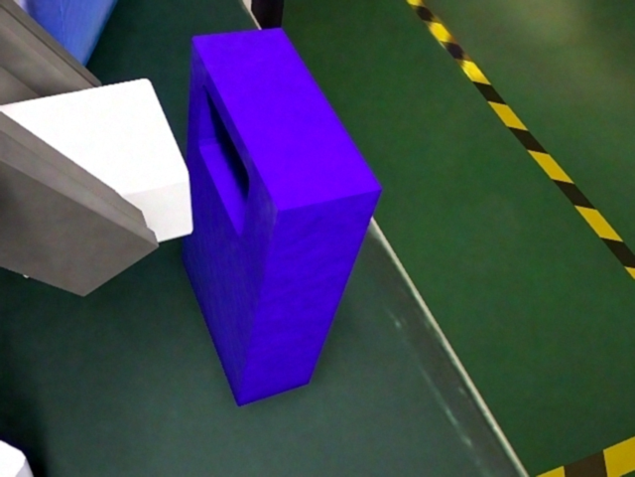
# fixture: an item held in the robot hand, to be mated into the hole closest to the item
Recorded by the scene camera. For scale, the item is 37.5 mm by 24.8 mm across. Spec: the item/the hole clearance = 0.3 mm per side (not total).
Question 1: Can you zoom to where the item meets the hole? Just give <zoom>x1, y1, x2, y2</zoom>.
<zoom>30, 0, 380, 350</zoom>
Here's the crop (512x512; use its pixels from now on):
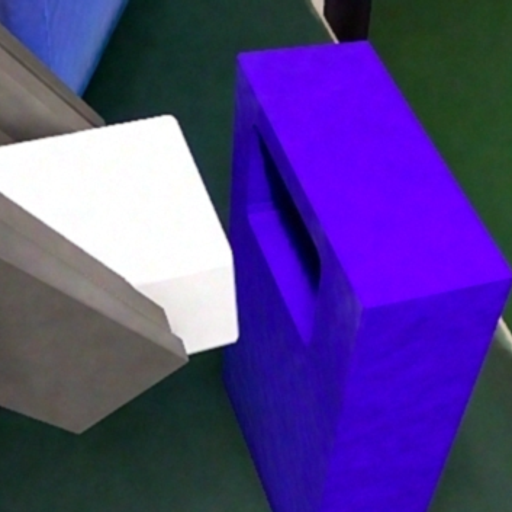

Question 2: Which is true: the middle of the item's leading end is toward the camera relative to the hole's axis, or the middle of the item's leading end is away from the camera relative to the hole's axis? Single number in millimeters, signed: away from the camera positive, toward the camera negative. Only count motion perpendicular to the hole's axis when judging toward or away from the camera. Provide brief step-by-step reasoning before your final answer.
Leading end at (206, 227), hole at (280, 235)
Gap along the axis ≈ 14.0 mm
Pushed straight in, it lands at (280, 215)
Its miss has a component of 3.8 px toward the camera
Scale that way ≈ 1.5 px/mm
Offset = 3.8 / 1.5 = 2.5 mm
So: -2.5

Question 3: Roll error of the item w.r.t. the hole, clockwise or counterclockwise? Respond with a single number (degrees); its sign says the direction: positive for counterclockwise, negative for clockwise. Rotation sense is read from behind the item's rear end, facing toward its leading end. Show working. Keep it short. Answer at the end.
Across its leading end, its midline runs from (179, 159) to (237, 302)
Matched to the hole, that would run from (179, 159) to (237, 303)
So it's rolled about 1° counterclockwise
So: 1

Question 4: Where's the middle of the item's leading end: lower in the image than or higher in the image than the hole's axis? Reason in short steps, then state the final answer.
Leading end at (206, 227), hole at (280, 235)
Gap along the axis ≈ 14.0 mm
Pushed straight in, it lands at (280, 215)
Its miss has a component of 20.1 px up in the image
Scale that way ≈ 5.4 px/mm
Offset = 20.1 / 5.4 = 3.7 mm
So: higher

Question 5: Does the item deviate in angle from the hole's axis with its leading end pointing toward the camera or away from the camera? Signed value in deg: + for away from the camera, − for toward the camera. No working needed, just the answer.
-4

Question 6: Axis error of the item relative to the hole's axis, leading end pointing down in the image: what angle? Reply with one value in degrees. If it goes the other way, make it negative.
-3
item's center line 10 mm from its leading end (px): (151, 239)
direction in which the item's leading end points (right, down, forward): [0.91, -0.26, 0.31]
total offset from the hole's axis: 4.5 mm
